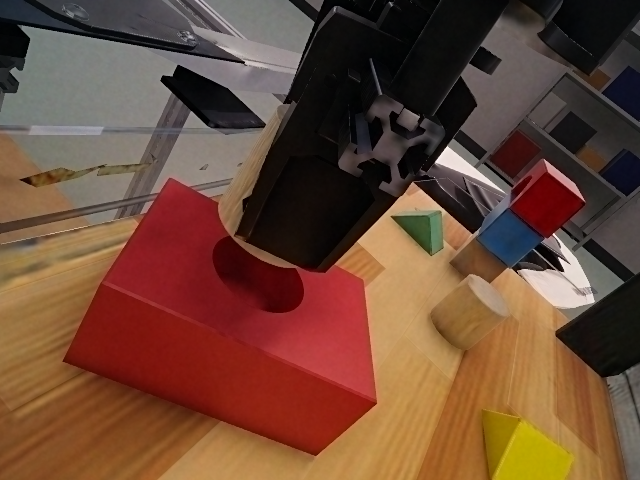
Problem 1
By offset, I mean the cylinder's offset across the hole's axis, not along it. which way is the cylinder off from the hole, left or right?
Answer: left
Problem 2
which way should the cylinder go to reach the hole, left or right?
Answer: right
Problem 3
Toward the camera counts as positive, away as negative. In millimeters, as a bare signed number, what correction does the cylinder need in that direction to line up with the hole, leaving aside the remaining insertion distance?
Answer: -7.7
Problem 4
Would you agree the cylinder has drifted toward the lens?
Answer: Yes
